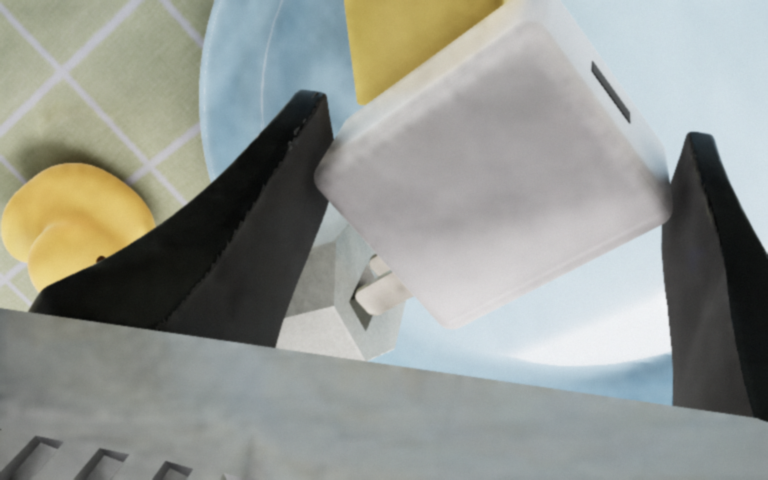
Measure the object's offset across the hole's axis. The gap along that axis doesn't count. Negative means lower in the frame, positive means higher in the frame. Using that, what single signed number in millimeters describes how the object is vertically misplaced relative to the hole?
+1.7 mm
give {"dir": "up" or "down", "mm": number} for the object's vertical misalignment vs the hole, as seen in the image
{"dir": "up", "mm": 1.7}
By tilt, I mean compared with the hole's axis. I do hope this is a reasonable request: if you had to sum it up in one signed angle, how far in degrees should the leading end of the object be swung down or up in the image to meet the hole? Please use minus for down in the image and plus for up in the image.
+13°
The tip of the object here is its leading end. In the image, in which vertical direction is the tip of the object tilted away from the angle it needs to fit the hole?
Down
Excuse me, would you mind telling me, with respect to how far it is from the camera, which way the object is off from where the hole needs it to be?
Too near the camera
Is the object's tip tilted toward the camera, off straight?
No.
